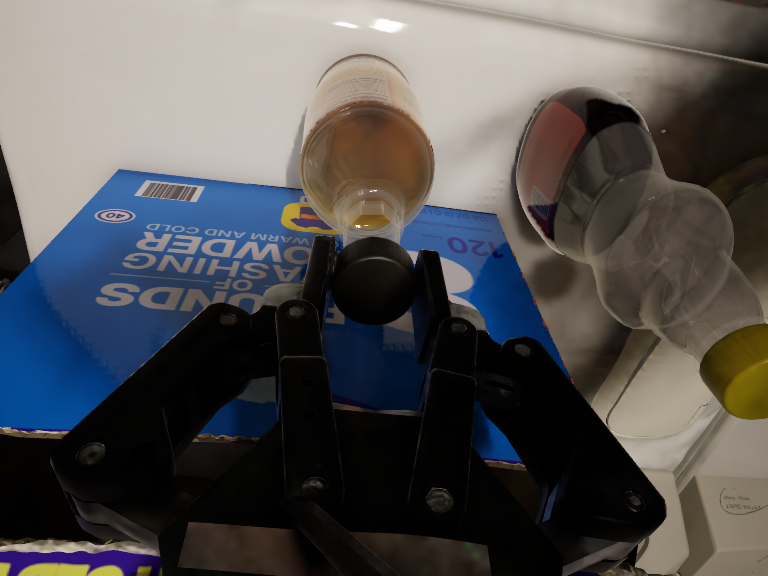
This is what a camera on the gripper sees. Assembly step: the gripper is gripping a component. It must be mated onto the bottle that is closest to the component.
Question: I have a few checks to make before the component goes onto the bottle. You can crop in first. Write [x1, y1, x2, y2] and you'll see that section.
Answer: [310, 150, 470, 310]
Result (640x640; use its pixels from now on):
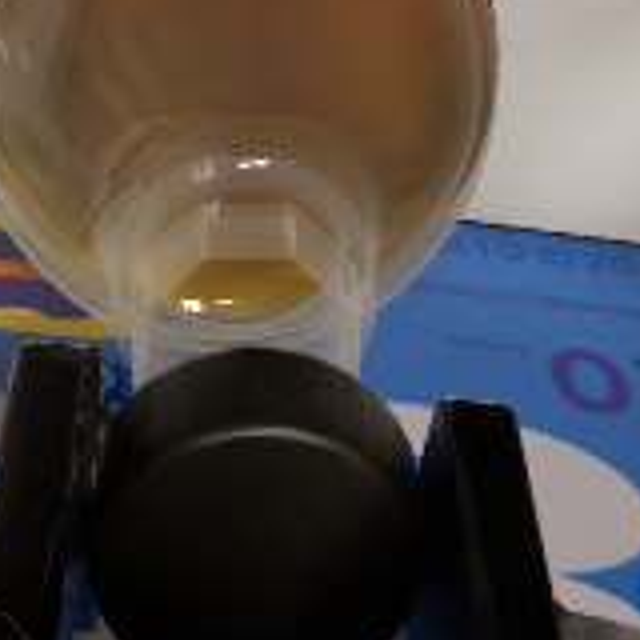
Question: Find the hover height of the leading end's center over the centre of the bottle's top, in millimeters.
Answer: 26.4 mm
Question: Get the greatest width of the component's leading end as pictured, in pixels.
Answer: 330 px
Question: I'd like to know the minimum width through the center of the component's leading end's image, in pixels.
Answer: 286 px
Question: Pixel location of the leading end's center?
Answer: (253, 494)
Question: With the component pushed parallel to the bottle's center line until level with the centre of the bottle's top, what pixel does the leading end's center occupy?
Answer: (245, 350)
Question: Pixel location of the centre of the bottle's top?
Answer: (247, 349)
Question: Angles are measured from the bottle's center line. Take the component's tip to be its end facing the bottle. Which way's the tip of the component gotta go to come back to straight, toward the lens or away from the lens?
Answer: Toward
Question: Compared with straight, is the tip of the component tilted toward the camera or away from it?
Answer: The tip is tilted 4° away from the camera.
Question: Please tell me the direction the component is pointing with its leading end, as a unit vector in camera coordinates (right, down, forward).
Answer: [-0.04, -0.52, 0.85]
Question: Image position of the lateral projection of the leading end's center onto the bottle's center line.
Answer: (255, 493)
